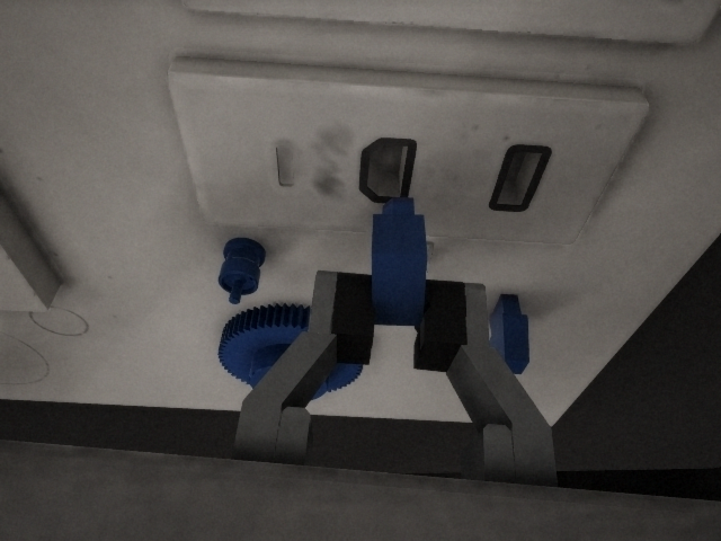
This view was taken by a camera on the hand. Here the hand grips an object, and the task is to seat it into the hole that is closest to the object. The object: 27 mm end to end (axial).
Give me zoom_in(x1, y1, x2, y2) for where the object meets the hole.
zoom_in(250, 70, 560, 380)
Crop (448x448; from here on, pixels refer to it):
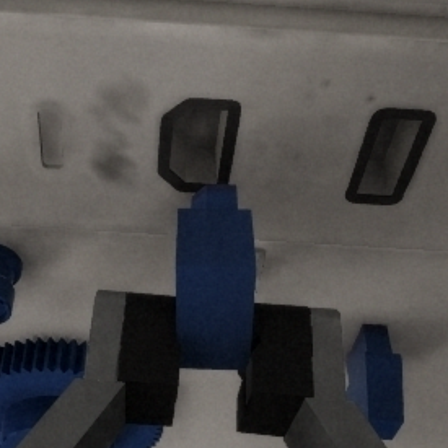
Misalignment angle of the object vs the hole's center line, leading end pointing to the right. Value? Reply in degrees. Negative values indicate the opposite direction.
+1
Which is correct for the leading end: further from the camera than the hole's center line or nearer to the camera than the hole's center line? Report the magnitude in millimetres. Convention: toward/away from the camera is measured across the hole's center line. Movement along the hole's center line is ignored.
Further, 6.2 mm
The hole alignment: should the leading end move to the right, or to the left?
Left
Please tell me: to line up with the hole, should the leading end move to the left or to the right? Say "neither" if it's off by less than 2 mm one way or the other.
Left
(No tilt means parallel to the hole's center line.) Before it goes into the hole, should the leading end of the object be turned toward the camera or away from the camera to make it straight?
toward
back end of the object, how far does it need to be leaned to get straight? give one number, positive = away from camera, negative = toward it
+13°
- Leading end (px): [213, 226]
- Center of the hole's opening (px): [196, 148]
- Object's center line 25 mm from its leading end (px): [213, 313]
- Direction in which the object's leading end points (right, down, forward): [0.05, -0.62, 0.79]
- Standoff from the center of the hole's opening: 14.5 mm
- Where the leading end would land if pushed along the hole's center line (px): [211, 173]
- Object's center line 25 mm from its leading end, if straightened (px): [215, 337]
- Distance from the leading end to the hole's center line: 6.8 mm
